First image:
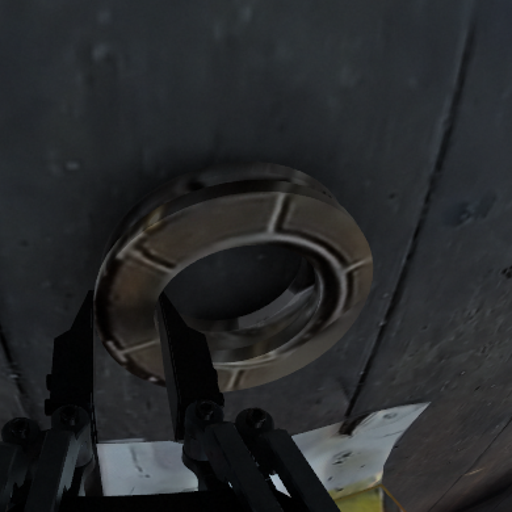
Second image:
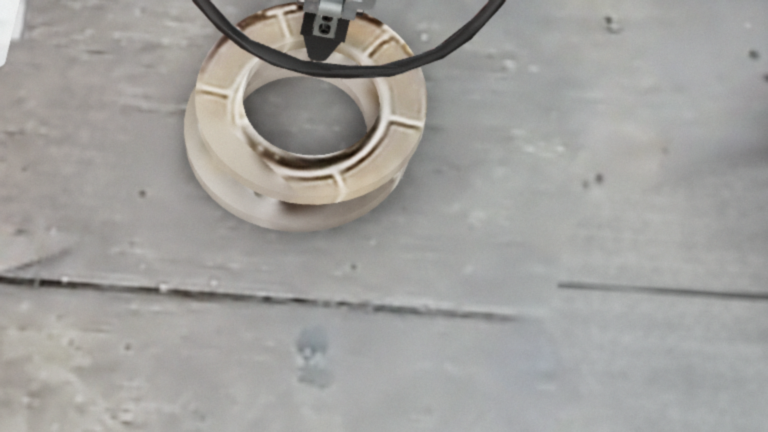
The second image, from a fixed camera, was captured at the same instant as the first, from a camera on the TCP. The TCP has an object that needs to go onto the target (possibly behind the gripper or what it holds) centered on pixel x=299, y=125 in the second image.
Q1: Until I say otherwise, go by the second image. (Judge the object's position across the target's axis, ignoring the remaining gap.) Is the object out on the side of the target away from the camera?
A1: Yes

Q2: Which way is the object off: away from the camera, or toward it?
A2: away

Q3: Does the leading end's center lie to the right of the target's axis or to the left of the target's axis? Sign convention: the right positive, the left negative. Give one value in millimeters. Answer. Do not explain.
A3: 5.5

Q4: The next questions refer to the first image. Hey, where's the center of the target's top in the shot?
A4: (232, 281)

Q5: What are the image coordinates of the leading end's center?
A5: (235, 297)

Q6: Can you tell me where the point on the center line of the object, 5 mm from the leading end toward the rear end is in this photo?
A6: (238, 306)

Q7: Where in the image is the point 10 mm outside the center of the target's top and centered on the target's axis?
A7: (238, 299)

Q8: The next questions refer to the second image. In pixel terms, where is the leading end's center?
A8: (311, 105)

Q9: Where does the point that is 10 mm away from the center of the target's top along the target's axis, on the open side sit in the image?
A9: (299, 113)

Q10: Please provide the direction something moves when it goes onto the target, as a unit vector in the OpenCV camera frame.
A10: [-0.02, 0.51, 0.86]

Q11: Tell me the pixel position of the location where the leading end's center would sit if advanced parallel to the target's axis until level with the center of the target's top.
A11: (311, 121)

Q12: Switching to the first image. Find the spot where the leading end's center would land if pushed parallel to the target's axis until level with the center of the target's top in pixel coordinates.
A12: (228, 272)
